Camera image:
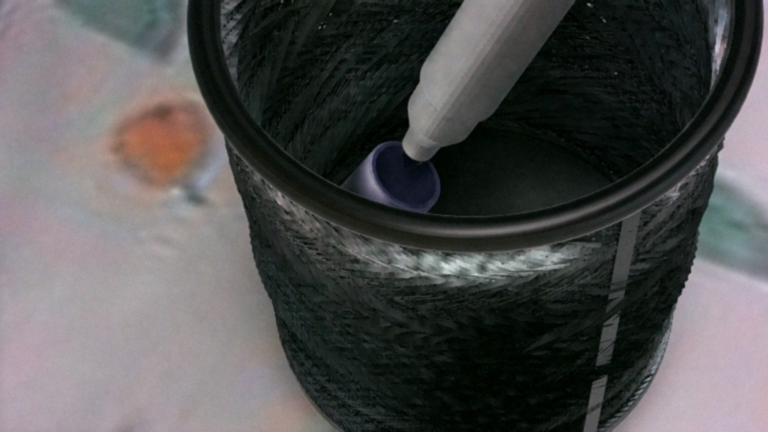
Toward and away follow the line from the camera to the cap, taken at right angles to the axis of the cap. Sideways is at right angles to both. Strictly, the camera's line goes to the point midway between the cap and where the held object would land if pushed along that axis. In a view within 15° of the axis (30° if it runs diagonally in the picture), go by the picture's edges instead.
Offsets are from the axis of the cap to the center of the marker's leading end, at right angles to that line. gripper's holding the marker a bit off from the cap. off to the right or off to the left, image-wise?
to the left
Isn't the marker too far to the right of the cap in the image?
No
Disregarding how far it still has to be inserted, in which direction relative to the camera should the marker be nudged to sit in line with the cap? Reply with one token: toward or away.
away
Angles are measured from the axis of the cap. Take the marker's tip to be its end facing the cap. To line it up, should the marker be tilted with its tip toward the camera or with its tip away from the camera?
Tilt it 6.5° with its tip toward the camera.
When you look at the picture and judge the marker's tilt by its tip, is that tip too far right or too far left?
The tip is too far right.
